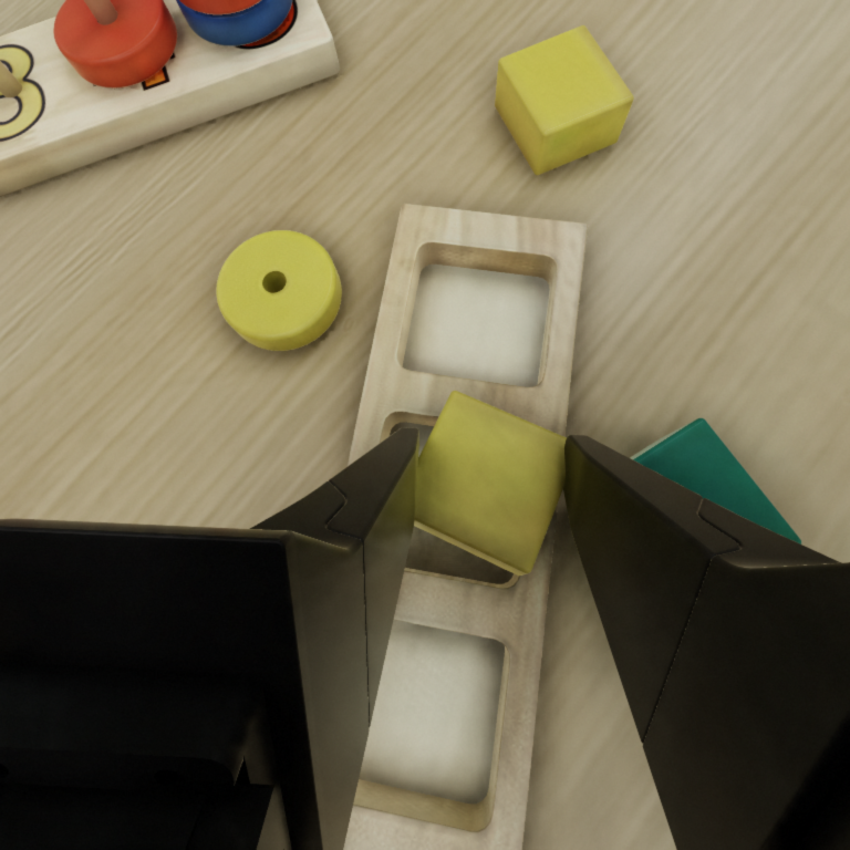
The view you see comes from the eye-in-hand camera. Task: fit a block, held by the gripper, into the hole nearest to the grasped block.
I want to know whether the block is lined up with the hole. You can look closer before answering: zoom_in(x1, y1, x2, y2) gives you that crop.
zoom_in(250, 290, 700, 740)
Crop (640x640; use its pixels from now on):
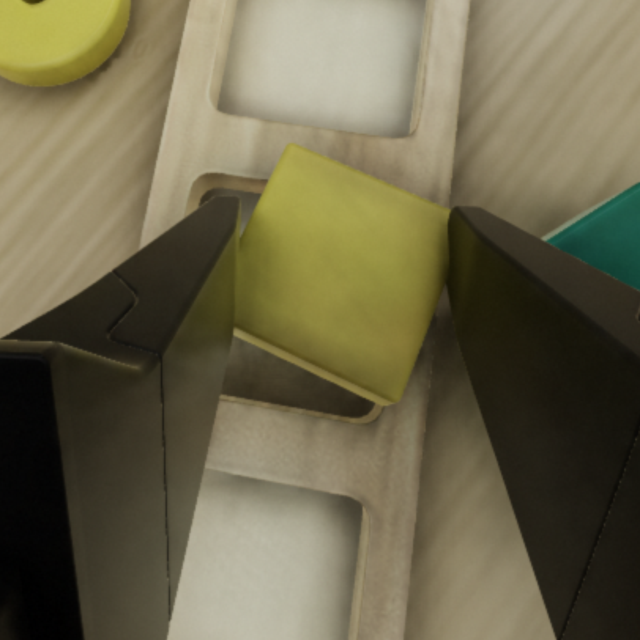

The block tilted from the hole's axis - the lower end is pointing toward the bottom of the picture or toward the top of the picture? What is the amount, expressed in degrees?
down, 6°

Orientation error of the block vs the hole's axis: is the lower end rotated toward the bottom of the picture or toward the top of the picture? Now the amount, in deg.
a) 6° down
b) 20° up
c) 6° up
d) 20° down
a

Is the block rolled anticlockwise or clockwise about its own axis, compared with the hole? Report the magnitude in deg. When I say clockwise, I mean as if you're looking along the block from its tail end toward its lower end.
clockwise, 15°

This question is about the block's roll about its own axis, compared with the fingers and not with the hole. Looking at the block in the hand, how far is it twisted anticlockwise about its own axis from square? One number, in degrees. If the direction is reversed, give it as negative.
-23

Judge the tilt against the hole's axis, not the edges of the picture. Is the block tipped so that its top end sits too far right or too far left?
right

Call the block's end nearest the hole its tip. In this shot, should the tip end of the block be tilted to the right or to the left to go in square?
It should be tilted to the right.

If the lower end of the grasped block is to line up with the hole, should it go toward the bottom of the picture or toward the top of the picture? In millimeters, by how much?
down, 1.7 mm

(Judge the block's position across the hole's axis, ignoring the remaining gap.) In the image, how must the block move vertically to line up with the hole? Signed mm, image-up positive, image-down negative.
-1.7 mm

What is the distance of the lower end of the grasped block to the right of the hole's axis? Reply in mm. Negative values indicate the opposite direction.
8.5

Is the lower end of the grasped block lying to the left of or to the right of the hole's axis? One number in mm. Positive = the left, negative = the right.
-8.5
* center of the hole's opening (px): (283, 292)
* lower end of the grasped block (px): (332, 278)
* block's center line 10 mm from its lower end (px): (339, 264)
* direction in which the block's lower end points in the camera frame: [0.00, 0.34, 0.94]
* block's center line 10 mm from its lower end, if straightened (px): (336, 271)
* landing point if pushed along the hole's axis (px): (331, 282)
